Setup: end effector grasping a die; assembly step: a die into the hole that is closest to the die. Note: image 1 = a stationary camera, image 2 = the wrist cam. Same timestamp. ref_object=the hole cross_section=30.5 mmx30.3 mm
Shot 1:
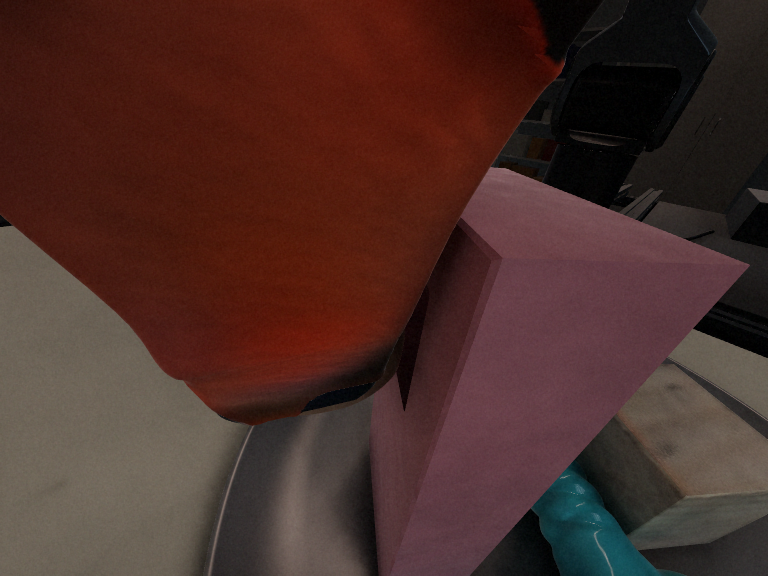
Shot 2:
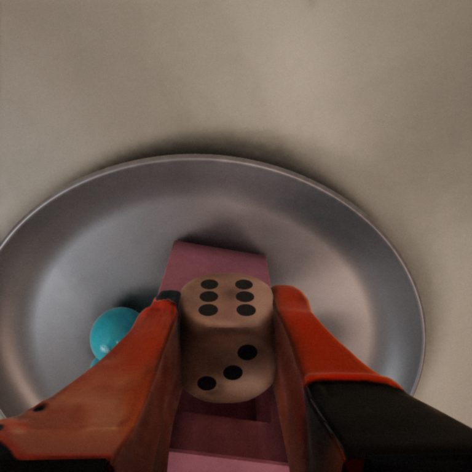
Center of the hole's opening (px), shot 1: (400, 310)
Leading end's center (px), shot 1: (382, 309)
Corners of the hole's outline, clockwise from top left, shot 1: (397, 221), (430, 293), (404, 413), (386, 319)
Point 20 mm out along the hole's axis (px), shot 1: (308, 311)
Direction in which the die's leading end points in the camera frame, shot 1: [0.95, -0.05, 0.30]
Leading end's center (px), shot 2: (225, 369)
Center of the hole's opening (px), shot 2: (222, 378)
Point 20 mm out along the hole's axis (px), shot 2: (233, 329)
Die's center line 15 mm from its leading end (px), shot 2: (226, 333)
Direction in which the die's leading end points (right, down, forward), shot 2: [-0.03, 0.89, 0.45]
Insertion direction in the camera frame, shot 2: [-0.19, 0.89, 0.41]
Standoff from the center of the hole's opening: 4.0 mm
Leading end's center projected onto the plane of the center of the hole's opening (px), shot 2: (223, 378)
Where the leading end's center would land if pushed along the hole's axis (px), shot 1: (400, 309)

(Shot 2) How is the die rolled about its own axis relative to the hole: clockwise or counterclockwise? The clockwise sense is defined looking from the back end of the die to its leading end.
Counterclockwise

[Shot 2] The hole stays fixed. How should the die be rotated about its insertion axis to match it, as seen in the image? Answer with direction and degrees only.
clockwise 2 degrees

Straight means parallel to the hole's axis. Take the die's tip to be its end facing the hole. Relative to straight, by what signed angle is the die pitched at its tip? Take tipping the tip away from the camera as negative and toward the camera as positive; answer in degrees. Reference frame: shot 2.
-4°

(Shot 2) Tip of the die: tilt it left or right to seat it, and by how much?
Left by 9°

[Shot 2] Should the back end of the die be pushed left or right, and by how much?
Right, 9°

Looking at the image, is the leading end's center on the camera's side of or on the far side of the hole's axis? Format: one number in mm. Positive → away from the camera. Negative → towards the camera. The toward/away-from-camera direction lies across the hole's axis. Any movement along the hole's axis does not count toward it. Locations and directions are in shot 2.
-0.2

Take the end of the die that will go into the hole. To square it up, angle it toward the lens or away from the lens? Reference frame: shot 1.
Toward the lens

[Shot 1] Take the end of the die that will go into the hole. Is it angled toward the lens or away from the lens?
Away from the lens
